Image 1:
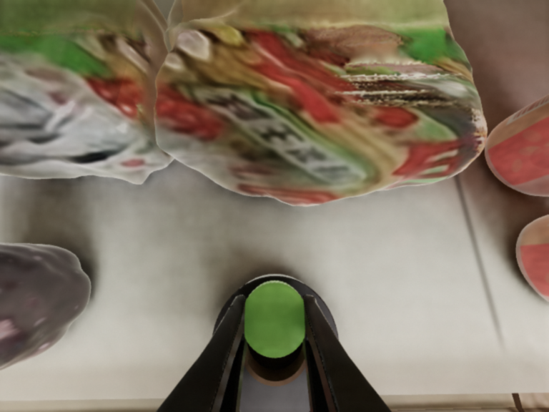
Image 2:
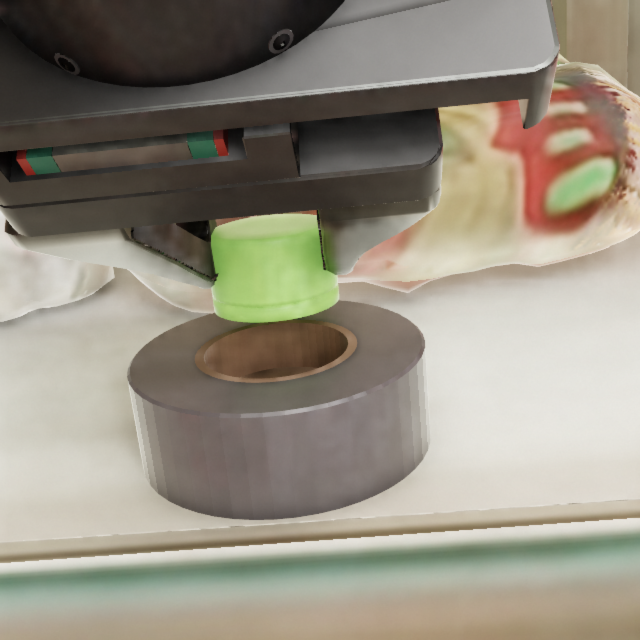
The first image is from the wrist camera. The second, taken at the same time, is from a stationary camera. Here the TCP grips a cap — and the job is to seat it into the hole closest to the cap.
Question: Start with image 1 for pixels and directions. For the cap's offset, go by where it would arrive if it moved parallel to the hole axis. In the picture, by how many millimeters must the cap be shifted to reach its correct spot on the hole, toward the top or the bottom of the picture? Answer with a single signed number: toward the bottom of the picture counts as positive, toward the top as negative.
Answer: +16.1 mm

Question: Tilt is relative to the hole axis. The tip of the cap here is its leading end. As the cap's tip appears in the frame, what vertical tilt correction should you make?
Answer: Tip tilted up

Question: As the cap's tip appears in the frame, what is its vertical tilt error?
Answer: Tip tilted down
